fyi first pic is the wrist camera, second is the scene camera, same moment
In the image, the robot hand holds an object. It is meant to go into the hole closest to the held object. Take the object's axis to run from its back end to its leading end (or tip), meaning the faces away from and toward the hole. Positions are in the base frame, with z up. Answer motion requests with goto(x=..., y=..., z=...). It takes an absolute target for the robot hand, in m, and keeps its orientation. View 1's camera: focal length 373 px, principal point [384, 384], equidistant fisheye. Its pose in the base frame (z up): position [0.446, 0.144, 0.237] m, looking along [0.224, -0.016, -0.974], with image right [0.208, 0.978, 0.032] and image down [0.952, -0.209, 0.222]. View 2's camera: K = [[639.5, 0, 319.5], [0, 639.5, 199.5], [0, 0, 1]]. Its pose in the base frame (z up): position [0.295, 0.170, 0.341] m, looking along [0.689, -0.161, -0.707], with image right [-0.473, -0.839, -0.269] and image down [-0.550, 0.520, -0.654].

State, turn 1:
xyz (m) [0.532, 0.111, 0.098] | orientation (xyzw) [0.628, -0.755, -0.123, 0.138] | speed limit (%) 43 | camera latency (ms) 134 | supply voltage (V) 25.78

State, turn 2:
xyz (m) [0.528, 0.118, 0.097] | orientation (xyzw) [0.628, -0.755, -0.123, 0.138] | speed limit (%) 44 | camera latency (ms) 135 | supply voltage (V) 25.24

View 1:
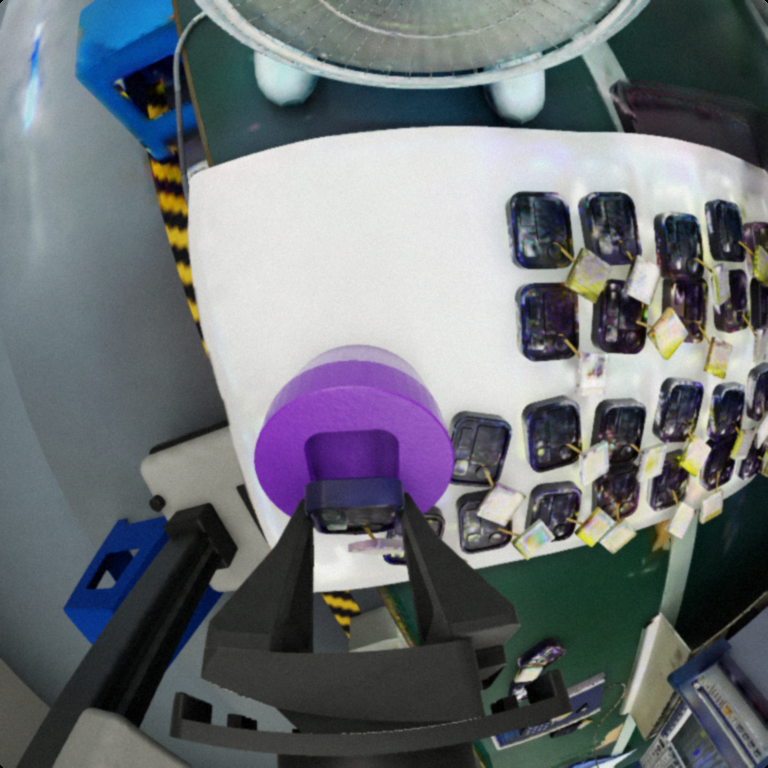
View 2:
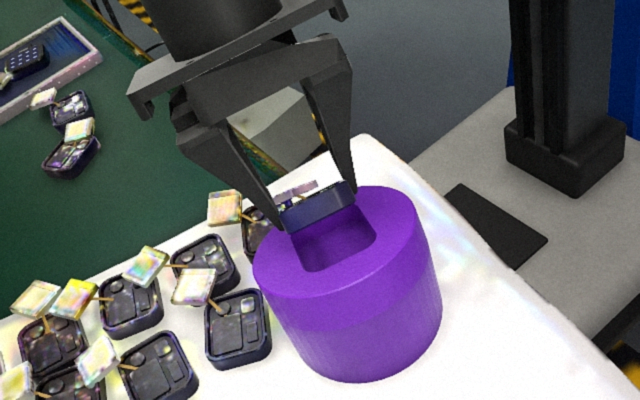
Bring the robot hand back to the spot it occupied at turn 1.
goto(x=0.532, y=0.111, z=0.098)
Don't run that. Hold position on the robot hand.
goto(x=0.528, y=0.118, z=0.097)
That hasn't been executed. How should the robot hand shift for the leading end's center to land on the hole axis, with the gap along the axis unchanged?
goto(x=0.528, y=0.118, z=0.097)
